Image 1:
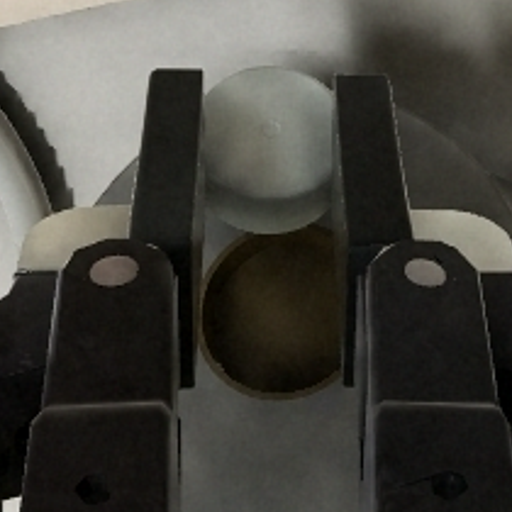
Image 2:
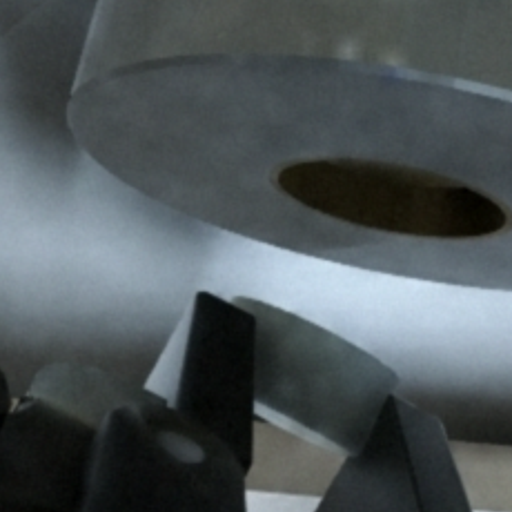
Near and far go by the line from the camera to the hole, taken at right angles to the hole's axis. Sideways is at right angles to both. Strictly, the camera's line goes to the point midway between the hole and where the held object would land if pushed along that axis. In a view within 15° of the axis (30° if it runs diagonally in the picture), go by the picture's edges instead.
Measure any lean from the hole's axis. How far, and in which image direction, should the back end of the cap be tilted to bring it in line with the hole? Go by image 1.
14° to the left
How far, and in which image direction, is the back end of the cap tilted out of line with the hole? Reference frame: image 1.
14° to the right
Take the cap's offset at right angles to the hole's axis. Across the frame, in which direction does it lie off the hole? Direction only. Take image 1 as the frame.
right
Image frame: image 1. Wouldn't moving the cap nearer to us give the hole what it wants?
Yes
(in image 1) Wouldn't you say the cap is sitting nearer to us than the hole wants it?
No
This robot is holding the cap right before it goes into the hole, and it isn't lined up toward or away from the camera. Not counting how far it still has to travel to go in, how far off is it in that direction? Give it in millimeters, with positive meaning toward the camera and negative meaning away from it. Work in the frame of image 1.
-14.0 mm
